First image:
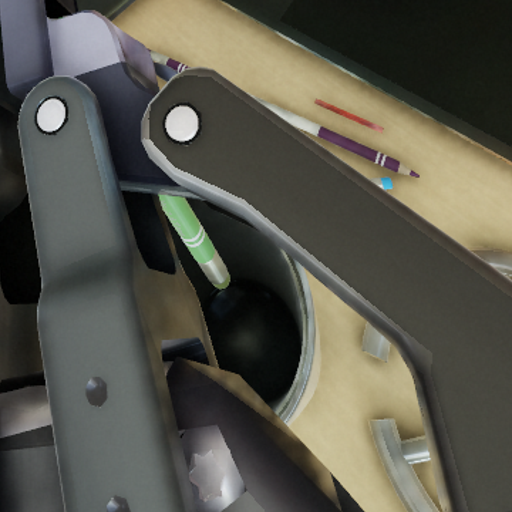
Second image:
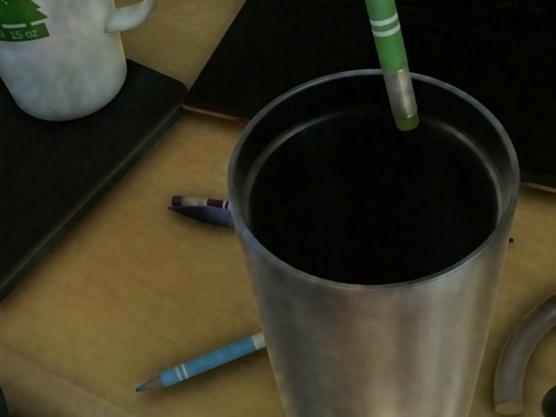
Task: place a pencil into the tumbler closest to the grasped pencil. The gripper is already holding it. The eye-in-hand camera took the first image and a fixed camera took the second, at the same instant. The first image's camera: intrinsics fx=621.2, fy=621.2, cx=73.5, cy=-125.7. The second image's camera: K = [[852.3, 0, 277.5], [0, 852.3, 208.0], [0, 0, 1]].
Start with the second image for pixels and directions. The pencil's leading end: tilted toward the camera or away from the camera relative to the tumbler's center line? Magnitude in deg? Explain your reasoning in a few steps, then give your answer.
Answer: If it were straight, the pencil would be seen about 44° from end-on
It's seen about 56° from end-on
Its tail end leans 56 - 44 = 12° away from the camera, so its leading end points toward the camera
Answer: Toward, 12°

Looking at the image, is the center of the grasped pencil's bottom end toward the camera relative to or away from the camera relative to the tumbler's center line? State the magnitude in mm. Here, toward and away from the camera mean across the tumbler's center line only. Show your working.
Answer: Leading end at (408, 126), tumbler at (370, 167)
Gap along the axis ≈ 6.3 mm
Pushed straight in, it lands at (407, 141)
Its miss has a component of 25.6 px away from the camera
Scale that way ≈ 2.72 px/mm
Offset = 25.6 / 2.72 = 9.4 mm
Answer: Away, 9.4 mm

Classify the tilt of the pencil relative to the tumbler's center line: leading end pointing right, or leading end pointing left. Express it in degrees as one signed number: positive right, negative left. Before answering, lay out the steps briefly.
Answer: Leading end at (408, 126)
30 mm back along its center line: (386, 29)
If it were straight, that would be at (410, 41)
The difference has a component of 24.3 px left
At about 4.08 px/mm, that's 24.3 / 4.08 = 6.0 mm
Its tail end leans asin(6.0 / 30) = 12° that way, so its leading end points right
Answer: 12
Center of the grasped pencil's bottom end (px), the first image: (221, 279)
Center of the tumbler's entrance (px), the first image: (185, 299)
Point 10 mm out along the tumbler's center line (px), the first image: (179, 296)
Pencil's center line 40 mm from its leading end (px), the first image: (182, 217)
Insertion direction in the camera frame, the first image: [0.32, 0.61, 0.72]
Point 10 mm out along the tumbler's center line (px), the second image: (369, 142)
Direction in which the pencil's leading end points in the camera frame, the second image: [0.28, 0.75, 0.60]
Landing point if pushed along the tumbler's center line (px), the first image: (224, 282)
